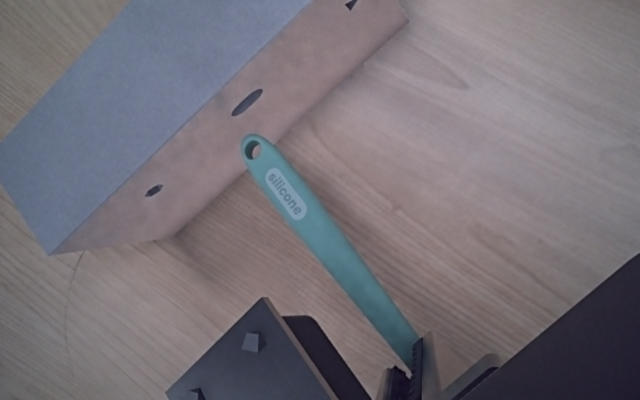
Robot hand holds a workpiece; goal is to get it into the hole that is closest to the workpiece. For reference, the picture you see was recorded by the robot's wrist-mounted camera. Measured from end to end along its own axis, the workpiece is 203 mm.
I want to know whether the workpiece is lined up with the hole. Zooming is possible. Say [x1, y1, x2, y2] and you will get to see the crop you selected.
[130, 20, 360, 250]
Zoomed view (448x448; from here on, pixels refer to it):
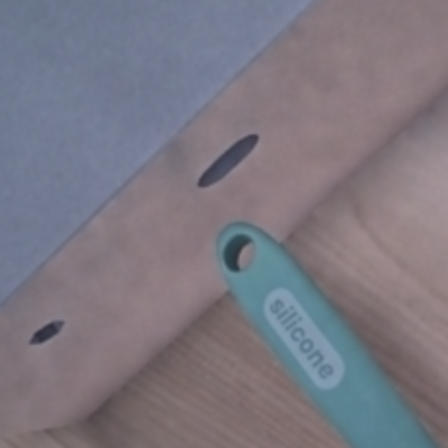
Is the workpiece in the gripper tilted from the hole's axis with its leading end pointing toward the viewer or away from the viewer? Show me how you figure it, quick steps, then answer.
If it were straight, the workpiece would be seen about 71° from end-on
It's seen about 55° from end-on
Its rear end leans 71 - 55 = 16° toward the viewer, so its leading end points away from the viewer
=> Away
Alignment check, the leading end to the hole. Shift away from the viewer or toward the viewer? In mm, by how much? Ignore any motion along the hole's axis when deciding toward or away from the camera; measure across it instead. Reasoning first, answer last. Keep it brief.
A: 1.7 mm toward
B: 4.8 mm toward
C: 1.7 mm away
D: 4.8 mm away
Leading end at (226,230), hole at (228,161)
Gap along the axis ≈ 9.5 mm
Pushed straight in, it lands at (199,194)
Its miss has a component of 9.1 px away from the viewer
Scale that way ≈ 1.88 px/mm
Offset = 9.1 / 1.88 = 4.8 mm
=> B
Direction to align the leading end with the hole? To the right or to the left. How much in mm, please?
8.7 mm right
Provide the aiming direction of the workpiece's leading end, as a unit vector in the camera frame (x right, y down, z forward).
[-0.57, -0.70, 0.43]
